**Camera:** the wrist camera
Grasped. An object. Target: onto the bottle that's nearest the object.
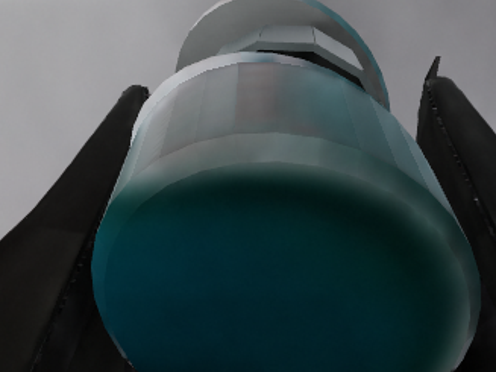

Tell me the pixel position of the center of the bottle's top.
[283, 144]
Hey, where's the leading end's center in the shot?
[278, 208]
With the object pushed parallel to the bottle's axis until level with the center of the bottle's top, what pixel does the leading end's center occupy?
[280, 174]
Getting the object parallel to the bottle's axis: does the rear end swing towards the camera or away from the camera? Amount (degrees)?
10° towards
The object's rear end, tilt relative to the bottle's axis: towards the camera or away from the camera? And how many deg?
10° away
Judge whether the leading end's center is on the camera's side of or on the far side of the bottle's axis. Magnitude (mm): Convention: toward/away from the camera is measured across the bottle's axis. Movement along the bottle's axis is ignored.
4.7 mm to the far side
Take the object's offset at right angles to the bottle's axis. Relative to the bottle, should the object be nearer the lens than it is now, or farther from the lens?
Nearer
